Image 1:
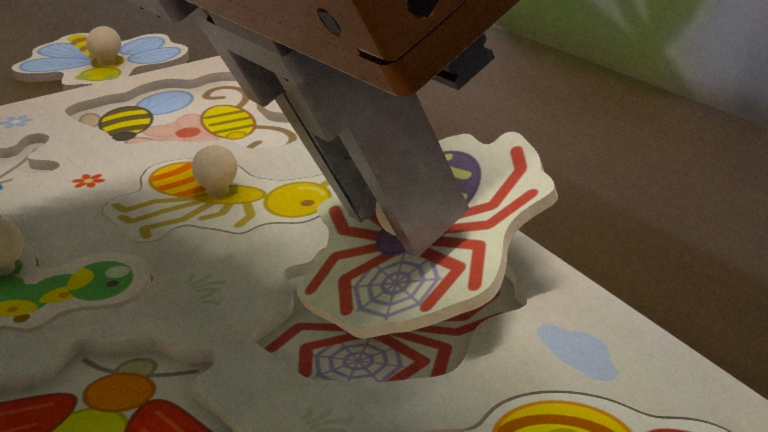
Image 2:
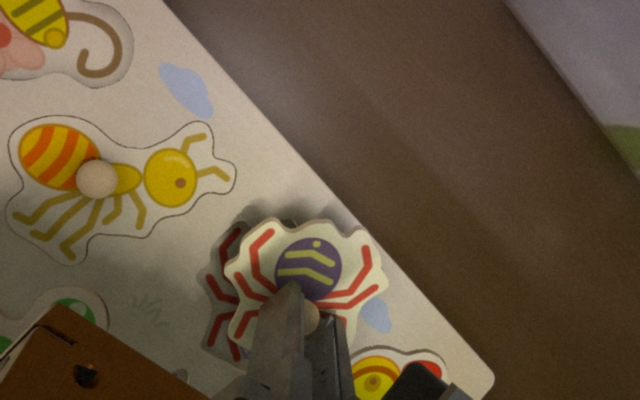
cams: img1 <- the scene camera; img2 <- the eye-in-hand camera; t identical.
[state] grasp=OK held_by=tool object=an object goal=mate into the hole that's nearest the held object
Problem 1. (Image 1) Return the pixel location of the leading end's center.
x=427, y=230

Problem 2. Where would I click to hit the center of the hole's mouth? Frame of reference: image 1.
x=391, y=302

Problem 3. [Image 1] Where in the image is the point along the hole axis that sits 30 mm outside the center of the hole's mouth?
x=385, y=187

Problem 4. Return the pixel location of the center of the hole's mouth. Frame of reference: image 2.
x=272, y=295

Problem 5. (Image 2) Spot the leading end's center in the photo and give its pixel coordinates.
x=304, y=290

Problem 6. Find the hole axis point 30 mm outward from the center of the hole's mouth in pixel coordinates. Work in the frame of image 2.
x=295, y=324

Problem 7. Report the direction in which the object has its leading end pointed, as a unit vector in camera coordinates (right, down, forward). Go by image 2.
[-0.08, -0.43, 0.90]

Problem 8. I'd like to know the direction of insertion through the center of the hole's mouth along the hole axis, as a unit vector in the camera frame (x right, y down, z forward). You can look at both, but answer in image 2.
[-0.34, -0.17, 0.93]

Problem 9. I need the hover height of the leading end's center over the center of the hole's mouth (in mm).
16.1

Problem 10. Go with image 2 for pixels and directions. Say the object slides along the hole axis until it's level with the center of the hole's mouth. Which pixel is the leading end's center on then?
x=291, y=276

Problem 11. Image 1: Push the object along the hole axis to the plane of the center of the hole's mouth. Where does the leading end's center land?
x=429, y=290

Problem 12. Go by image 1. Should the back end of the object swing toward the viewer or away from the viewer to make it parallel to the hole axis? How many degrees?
12° away

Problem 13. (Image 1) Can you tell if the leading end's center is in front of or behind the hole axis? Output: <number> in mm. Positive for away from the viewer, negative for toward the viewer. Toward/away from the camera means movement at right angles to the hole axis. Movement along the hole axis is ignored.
+5.0

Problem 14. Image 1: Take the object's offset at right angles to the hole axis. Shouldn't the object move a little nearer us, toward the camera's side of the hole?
Yes

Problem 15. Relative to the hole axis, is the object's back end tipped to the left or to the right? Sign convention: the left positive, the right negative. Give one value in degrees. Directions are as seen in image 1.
+17

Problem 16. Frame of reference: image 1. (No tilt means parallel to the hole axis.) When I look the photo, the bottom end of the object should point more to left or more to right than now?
left

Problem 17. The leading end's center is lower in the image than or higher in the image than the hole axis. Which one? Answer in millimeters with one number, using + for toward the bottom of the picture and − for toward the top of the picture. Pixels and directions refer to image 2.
-6.8

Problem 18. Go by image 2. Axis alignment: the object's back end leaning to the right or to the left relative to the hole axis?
left

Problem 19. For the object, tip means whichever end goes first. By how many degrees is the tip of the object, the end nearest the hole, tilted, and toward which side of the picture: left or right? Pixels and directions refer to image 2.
14° to the right
